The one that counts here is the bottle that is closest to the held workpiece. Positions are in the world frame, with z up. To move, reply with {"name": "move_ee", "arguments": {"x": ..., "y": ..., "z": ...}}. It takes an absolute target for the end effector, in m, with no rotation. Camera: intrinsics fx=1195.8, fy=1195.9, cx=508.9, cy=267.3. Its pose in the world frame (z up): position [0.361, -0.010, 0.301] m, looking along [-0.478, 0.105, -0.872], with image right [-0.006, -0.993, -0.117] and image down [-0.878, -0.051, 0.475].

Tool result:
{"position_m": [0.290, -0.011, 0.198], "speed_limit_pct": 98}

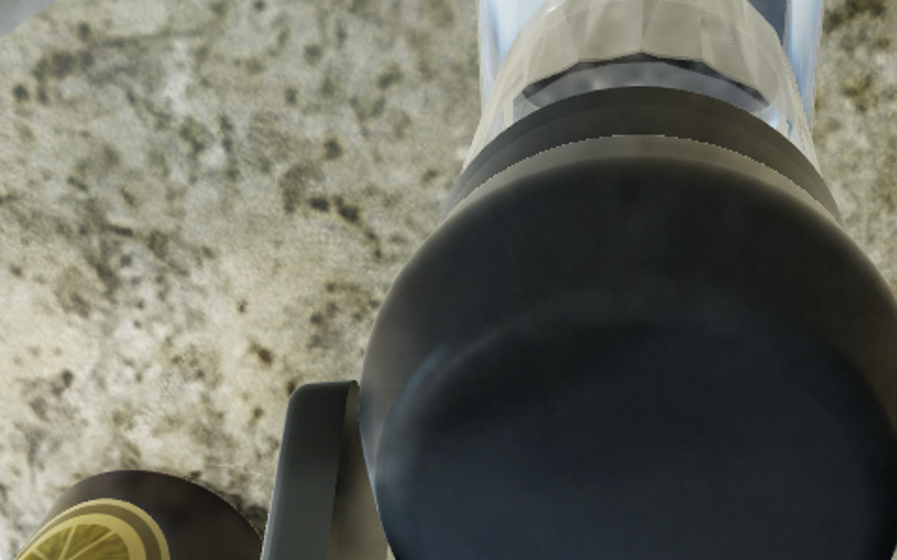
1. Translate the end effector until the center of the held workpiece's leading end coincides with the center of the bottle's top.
{"name": "move_ee", "arguments": {"x": 0.293, "y": -0.011, "z": 0.191}}

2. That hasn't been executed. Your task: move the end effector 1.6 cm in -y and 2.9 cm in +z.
{"name": "move_ee", "arguments": {"x": 0.290, "y": -0.027, "z": 0.227}}

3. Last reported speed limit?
98%
